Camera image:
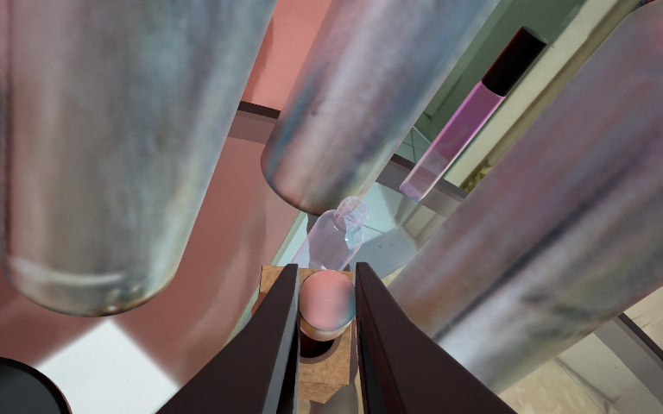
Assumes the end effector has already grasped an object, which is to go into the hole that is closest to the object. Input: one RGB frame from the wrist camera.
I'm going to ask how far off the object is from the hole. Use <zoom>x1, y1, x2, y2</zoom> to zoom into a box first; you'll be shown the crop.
<zoom>270, 250, 420, 400</zoom>
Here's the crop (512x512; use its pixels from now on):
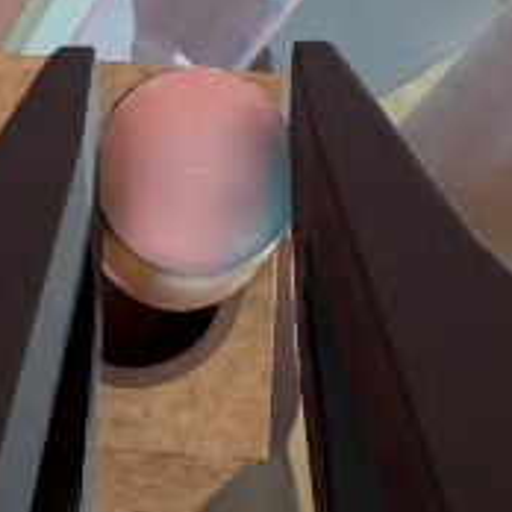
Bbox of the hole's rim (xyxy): [40, 176, 226, 367]
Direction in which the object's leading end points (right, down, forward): [-0.08, 0.38, 0.92]
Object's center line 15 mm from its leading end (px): [191, 184]
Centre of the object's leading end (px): [179, 216]
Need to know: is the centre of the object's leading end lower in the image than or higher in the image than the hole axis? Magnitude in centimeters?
0.27 cm higher
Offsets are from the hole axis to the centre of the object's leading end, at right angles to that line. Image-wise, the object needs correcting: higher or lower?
Lower
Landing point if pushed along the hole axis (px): [172, 242]
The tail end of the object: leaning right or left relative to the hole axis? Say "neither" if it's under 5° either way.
neither
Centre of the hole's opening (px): [134, 270]
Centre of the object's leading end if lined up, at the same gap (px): [136, 246]
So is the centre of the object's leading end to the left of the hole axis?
No
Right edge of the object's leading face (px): [270, 217]
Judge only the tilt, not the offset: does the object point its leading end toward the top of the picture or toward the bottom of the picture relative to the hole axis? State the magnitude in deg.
1° down
